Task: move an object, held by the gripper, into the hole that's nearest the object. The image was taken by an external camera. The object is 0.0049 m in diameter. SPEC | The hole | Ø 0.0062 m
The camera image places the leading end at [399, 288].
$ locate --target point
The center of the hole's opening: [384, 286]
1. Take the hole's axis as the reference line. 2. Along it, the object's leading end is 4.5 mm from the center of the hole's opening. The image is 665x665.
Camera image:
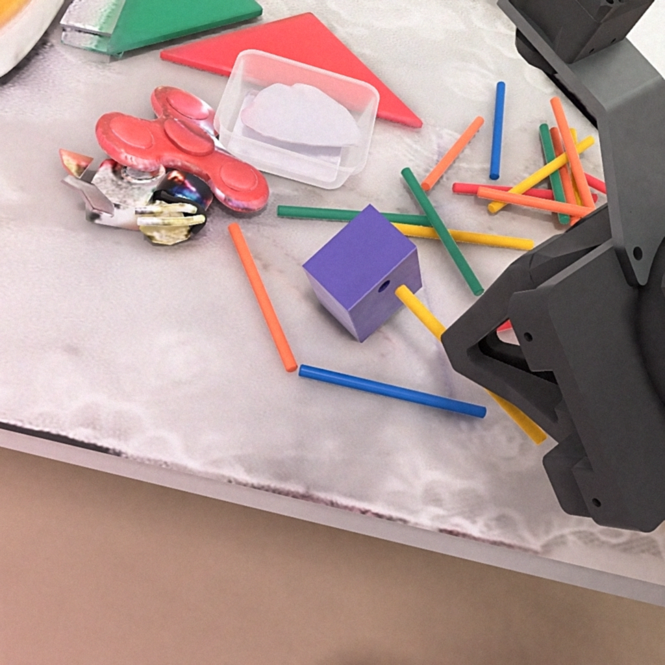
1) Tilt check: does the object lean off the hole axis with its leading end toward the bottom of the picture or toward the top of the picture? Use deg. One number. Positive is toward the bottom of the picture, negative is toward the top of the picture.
-3
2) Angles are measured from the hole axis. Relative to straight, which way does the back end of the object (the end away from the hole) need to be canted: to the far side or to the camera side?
Camera side
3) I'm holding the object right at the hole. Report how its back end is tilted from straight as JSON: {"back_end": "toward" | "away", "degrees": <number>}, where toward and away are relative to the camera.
{"back_end": "away", "degrees": 3}
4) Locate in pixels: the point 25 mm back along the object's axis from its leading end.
[445, 337]
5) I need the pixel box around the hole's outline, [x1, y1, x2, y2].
[378, 280, 390, 292]
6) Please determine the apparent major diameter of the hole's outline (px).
16 px
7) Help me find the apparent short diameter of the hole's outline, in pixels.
5 px
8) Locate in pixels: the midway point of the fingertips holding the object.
[455, 347]
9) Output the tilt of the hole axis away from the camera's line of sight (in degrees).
72°
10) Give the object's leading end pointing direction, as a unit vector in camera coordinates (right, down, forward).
[-0.64, -0.72, 0.27]
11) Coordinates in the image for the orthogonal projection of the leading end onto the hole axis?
[392, 294]
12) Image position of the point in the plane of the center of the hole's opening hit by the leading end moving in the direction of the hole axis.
[390, 280]
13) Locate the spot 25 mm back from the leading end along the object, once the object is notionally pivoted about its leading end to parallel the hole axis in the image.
[447, 334]
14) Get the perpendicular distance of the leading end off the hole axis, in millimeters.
3.3 mm
